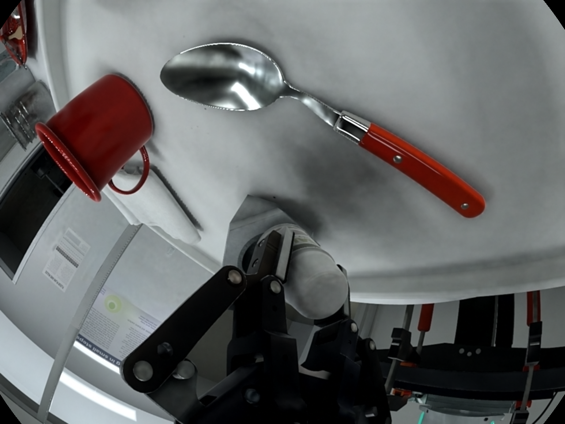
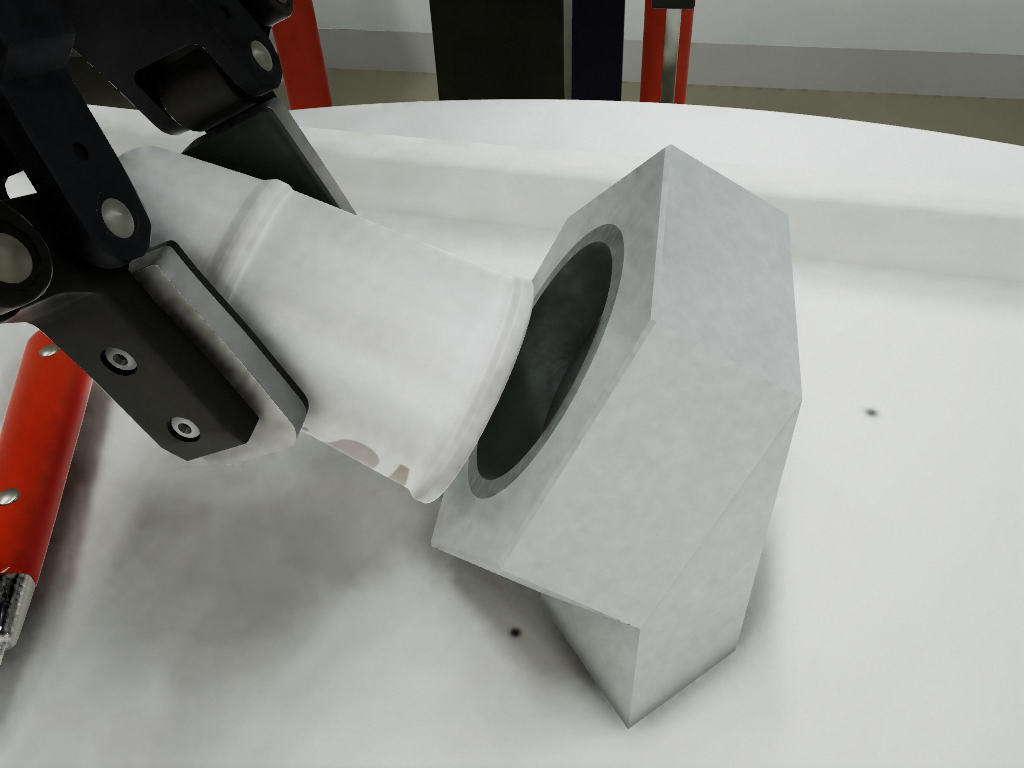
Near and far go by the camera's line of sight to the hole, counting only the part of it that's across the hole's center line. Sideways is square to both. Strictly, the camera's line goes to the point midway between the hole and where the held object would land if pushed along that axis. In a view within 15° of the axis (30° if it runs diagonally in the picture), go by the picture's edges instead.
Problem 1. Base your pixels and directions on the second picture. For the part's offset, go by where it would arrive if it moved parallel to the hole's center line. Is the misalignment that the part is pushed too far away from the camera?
Yes
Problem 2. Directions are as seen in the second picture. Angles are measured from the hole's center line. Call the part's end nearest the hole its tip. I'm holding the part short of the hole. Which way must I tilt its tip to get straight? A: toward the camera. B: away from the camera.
B
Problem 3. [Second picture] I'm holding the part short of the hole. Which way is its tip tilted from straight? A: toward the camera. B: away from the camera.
A
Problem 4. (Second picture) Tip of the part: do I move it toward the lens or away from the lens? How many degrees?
Away from the lens, 3°
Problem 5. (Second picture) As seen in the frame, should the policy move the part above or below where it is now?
Above
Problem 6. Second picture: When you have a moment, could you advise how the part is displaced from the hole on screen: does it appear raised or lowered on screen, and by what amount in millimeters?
Lowered, 10 mm
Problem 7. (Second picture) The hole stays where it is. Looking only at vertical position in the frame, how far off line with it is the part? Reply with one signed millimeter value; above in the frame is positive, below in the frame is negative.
-10 mm
